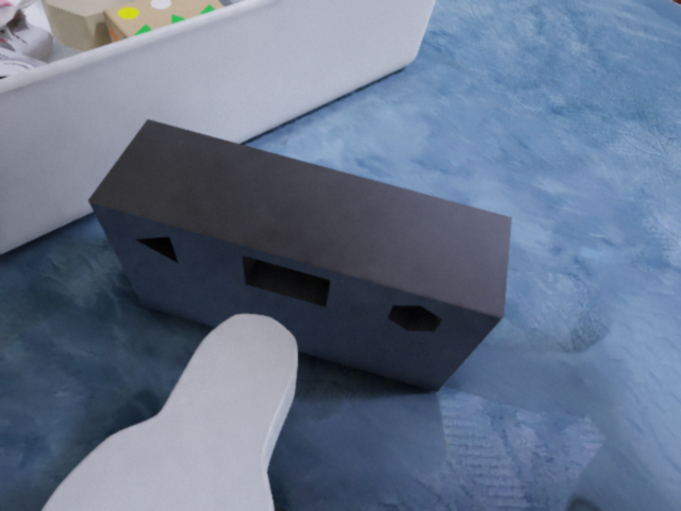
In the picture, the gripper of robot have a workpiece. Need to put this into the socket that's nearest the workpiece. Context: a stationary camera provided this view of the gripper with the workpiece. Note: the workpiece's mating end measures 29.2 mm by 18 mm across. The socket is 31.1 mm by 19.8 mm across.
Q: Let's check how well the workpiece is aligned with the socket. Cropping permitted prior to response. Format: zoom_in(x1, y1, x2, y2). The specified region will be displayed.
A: zoom_in(140, 111, 540, 511)
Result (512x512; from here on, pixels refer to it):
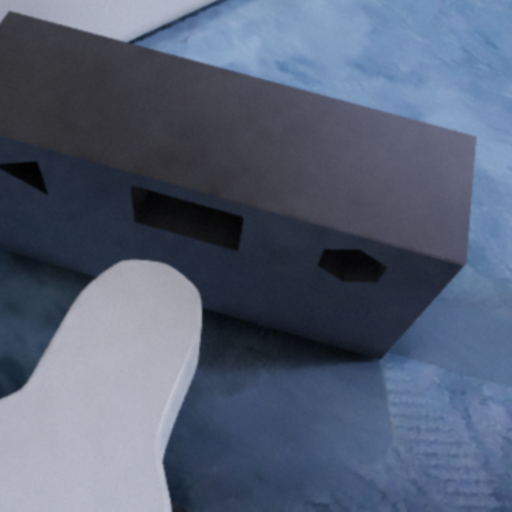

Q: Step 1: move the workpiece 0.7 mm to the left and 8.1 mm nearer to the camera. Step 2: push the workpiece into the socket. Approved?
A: No. That move goes the wrong way. Tilt the workpiece's back end 6 degrees to the right and 2 degrees further from the camera, pivoting on its leading end. Shift the workpiece 0.7 mm to the left and 8.1 mm further from the camera. Then slide it straight in.

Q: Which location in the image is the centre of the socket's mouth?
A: [186, 219]

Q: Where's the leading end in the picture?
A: [166, 279]

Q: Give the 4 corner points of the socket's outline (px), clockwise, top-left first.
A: [130, 184], [244, 216], [238, 251], [134, 221]

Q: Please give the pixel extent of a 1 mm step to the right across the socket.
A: 3.7

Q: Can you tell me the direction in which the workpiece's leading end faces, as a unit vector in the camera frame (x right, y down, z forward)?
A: [0.34, -0.74, 0.58]

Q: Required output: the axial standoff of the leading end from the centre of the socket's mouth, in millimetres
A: 21.8 mm

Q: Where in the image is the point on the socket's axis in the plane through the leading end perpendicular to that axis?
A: [159, 290]

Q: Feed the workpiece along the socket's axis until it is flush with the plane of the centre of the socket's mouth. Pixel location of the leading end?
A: [193, 206]

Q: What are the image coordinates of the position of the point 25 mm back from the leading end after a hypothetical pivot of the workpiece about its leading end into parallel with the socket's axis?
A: [128, 378]
